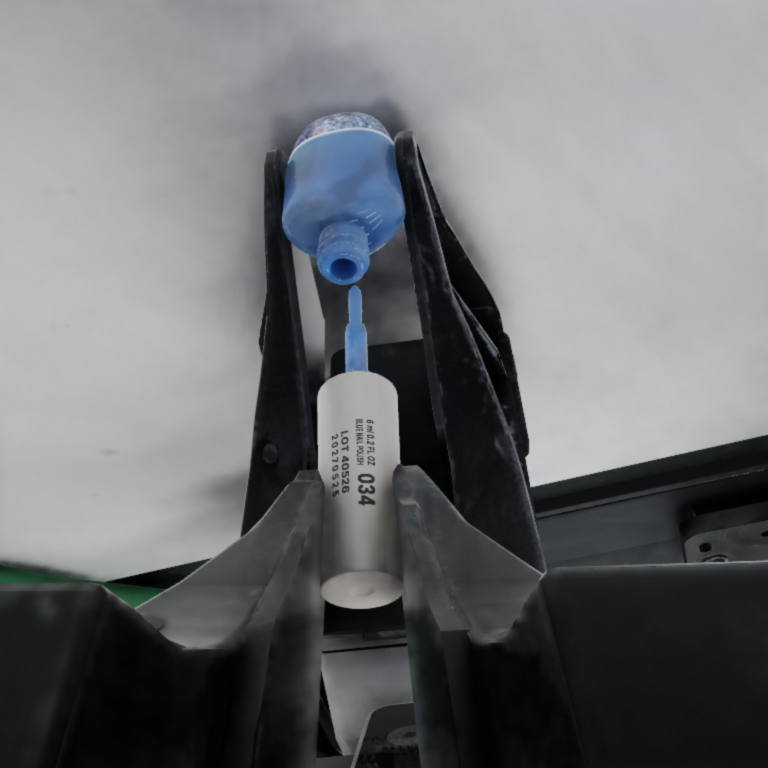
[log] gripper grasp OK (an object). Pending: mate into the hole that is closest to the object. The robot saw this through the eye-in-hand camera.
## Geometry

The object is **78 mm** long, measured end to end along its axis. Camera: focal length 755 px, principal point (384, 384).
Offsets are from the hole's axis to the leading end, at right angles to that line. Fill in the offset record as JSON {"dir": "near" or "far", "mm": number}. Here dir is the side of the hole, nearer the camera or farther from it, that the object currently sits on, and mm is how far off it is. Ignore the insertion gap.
{"dir": "far", "mm": 2.0}
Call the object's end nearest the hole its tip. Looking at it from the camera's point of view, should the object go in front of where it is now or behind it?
front
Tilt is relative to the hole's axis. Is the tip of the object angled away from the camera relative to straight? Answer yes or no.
yes
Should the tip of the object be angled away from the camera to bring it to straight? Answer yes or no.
no
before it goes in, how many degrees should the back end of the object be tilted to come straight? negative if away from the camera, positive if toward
-2°
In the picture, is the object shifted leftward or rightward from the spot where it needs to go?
It's shifted rightward.
